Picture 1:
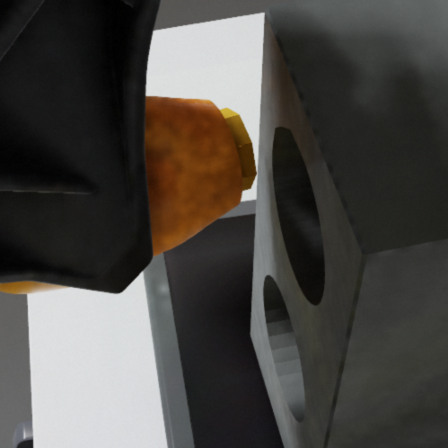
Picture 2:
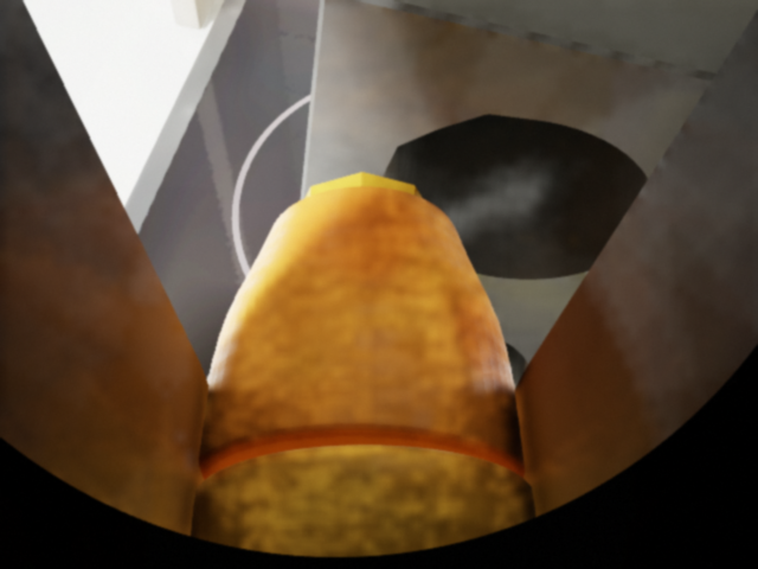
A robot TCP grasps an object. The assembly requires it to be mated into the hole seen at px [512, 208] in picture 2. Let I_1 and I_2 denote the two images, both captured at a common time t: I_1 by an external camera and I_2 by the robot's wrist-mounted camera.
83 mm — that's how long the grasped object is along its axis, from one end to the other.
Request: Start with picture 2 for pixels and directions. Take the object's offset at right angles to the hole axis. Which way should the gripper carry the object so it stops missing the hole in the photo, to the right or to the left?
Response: It should carry it to the right.
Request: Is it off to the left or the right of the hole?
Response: left
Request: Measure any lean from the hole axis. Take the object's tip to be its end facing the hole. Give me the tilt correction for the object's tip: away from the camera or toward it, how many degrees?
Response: Toward the camera, 2.8°
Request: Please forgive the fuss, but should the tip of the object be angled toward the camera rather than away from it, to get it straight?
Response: Yes
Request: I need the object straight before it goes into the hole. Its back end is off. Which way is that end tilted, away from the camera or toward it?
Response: Toward the camera.
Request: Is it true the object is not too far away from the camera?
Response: Yes
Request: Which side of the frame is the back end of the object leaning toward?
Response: Right
